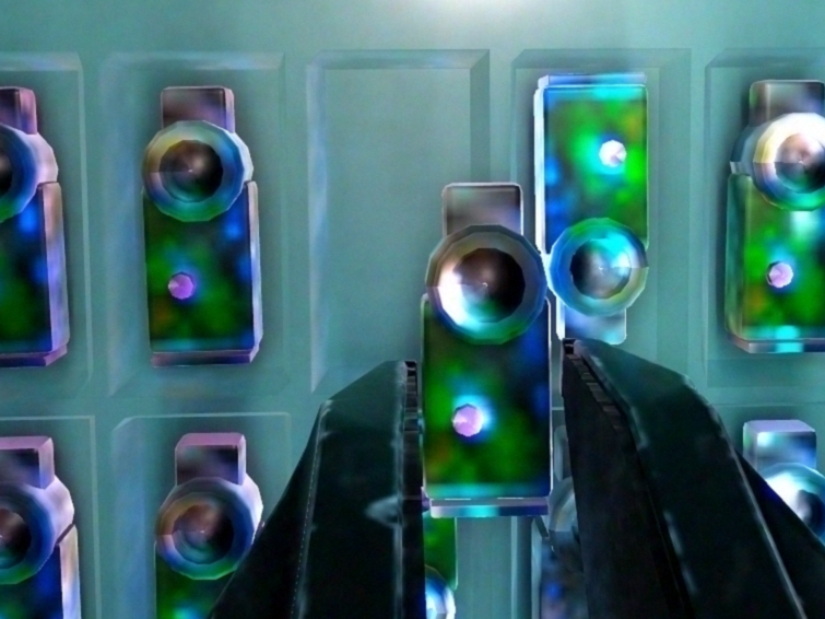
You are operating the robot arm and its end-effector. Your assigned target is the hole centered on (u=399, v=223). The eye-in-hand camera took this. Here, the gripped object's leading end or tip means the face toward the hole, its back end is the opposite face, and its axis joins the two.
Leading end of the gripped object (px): (482, 338)
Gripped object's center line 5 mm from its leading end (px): (485, 346)
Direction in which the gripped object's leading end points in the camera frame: [-0.02, -0.03, 1.00]
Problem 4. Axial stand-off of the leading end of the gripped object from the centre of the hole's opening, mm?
Hard to tell when looking along the axis: probably 5 to 18 mm. A side view would settle it.
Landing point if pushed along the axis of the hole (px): (471, 317)
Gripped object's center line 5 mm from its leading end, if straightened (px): (486, 348)
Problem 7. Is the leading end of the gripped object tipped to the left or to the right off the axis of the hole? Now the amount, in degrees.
1.4 degrees right
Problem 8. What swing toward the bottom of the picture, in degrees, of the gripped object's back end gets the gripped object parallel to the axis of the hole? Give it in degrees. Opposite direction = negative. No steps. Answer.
2.6
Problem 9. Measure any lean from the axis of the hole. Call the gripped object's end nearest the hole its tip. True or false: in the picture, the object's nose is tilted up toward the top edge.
False
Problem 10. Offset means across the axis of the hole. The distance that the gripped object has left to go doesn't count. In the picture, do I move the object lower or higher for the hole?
Move it higher in the picture.
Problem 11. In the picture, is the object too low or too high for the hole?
It's too low in the picture.
